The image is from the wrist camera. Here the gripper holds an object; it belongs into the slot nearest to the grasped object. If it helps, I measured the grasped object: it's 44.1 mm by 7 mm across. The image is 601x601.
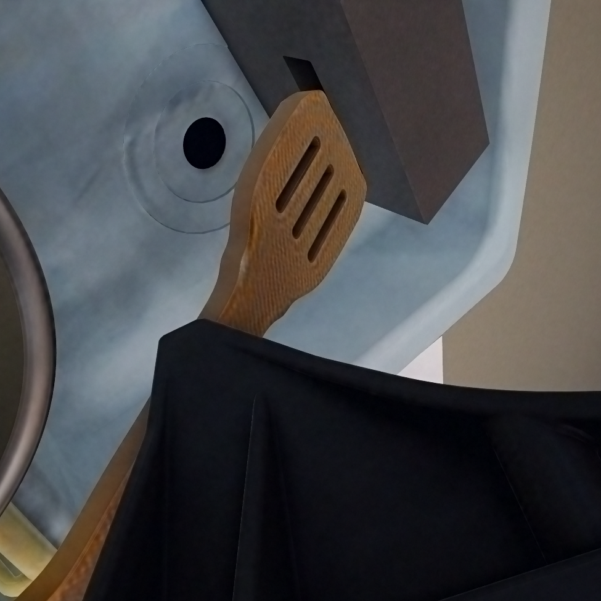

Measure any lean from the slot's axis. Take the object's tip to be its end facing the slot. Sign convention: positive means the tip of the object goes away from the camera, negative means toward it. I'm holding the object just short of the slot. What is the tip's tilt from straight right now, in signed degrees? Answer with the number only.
16
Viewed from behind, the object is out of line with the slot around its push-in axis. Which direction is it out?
Counterclockwise
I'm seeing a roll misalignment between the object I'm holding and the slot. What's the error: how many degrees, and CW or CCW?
4° CCW
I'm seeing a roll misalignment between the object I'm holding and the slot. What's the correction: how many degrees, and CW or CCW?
4° CW
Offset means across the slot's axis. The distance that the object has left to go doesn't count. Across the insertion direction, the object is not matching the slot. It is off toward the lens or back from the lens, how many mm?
Toward the lens, 22.7 mm.
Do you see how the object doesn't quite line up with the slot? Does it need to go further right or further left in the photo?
It needs to go further left.
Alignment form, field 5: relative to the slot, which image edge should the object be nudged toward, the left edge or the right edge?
Left edge
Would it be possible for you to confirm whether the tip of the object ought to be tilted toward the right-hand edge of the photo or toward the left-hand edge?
It ought to be tilted toward the right-hand edge.
